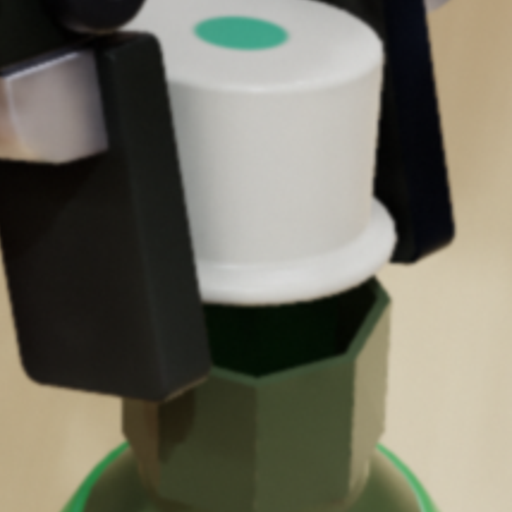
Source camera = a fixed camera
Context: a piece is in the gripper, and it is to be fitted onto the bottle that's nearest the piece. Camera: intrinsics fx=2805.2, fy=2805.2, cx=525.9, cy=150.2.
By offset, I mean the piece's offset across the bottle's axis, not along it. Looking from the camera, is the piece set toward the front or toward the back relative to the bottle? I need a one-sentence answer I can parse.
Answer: It is set toward the back.
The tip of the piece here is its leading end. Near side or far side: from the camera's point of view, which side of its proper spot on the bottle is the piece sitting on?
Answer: Far side
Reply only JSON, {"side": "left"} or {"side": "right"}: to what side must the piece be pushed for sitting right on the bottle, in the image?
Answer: {"side": "right"}
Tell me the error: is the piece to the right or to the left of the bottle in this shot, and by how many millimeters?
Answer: To the left, 3.1 millimeters
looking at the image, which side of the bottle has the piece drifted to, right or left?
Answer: left
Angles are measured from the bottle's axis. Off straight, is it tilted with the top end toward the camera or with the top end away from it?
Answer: Top away
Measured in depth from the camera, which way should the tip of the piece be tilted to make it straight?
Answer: Away from the camera
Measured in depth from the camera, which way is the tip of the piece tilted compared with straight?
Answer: Toward the camera
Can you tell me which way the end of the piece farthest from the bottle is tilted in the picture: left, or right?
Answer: Right
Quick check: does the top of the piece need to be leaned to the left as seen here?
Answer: Yes.
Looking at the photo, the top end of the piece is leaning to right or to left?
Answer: right
